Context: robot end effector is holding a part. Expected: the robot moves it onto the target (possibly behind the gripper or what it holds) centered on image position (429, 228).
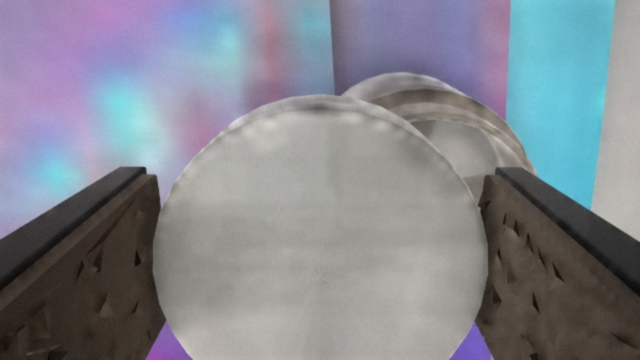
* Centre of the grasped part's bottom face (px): [320, 235]
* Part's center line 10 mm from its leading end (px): [320, 261]
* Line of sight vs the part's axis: 23°
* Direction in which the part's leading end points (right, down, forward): [0.01, -0.29, 0.96]
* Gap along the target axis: 10 mm
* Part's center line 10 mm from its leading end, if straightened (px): [318, 262]
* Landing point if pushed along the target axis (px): [321, 215]
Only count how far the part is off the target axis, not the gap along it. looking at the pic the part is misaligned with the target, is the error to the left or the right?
to the left
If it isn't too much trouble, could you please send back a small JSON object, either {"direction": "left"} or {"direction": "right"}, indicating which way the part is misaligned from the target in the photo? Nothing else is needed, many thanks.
{"direction": "left"}
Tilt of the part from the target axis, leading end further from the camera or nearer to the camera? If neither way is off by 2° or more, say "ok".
ok
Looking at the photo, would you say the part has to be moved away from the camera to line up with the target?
Yes
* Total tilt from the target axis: 1°
